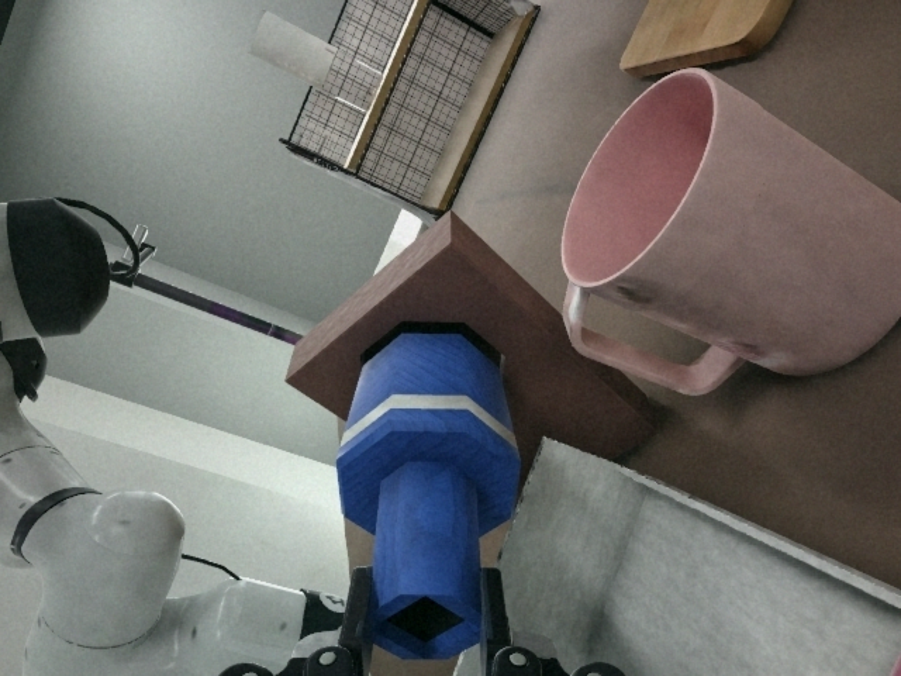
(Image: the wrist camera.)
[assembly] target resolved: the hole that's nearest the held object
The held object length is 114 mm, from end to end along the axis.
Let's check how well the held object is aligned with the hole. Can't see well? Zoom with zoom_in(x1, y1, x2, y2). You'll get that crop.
zoom_in(240, 196, 720, 676)
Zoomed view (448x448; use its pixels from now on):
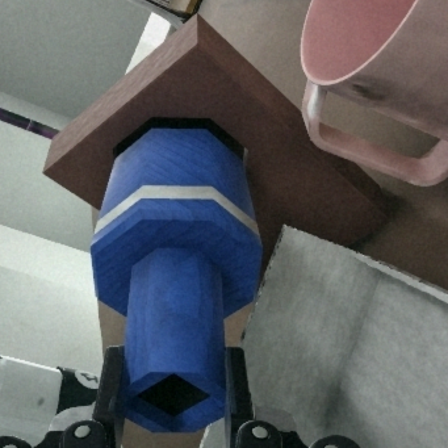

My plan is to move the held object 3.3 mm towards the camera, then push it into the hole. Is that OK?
Not yet. Tilt the held object's tail end 5 deg away from the camera, pivoting on its leading end. Then make that move, and slide it straight in.
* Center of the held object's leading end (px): [178, 179]
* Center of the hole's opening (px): [180, 169]
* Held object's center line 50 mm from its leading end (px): [176, 256]
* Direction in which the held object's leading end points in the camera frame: [-0.01, -0.56, 0.83]
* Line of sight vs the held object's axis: 39 deg
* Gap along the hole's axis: 3.4 mm
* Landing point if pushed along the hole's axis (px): [178, 174]
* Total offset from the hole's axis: 3.3 mm
